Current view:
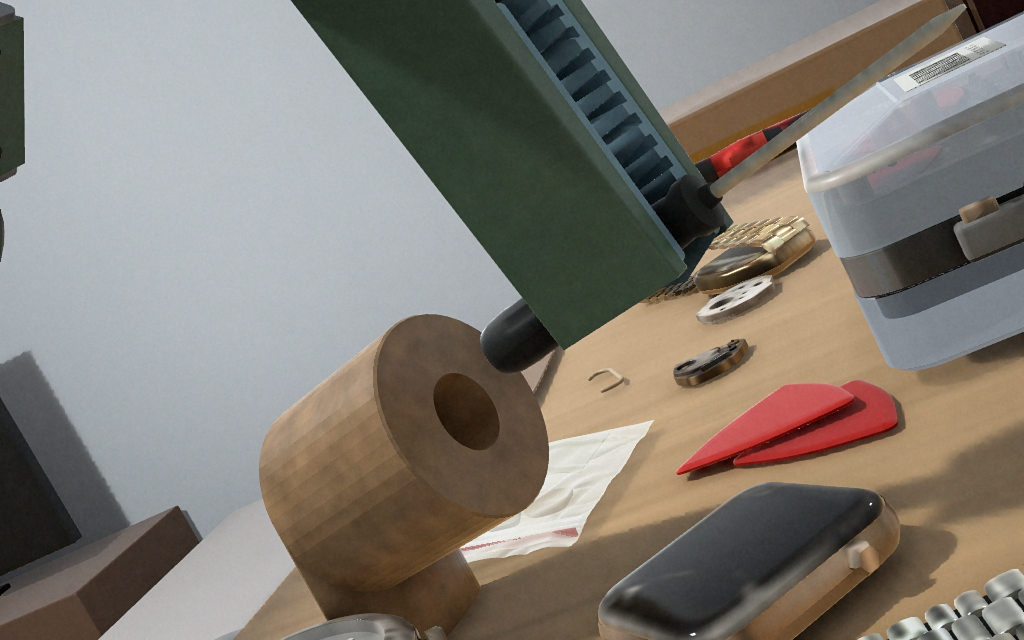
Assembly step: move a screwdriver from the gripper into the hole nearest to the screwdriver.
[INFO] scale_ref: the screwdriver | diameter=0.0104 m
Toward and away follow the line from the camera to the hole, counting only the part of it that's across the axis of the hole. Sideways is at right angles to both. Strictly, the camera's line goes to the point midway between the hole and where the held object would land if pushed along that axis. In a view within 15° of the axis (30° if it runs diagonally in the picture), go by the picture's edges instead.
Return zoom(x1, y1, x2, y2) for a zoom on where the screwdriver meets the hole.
zoom(350, 280, 580, 510)
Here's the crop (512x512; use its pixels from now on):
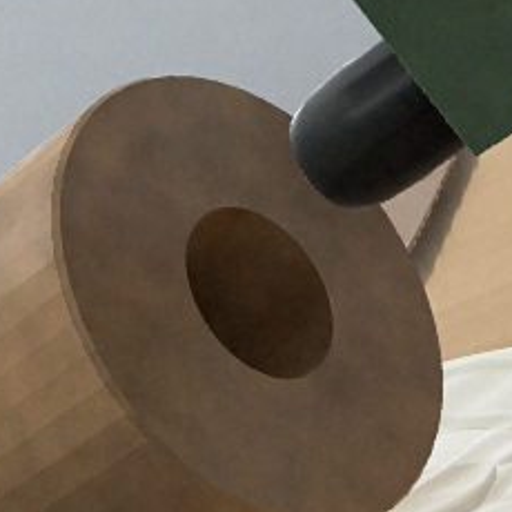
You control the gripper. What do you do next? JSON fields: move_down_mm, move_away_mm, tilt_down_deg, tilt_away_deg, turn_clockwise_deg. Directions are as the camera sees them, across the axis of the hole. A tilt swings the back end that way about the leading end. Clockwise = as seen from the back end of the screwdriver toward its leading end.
{"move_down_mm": 5.1, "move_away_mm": -2.7, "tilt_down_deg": 1, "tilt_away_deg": 1, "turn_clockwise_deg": 0}
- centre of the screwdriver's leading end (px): (329, 162)
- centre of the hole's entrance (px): (260, 292)
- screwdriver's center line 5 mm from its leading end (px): (371, 131)
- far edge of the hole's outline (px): (309, 257)
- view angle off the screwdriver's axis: 52°
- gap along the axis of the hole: 11 mm
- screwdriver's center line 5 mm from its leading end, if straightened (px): (372, 131)
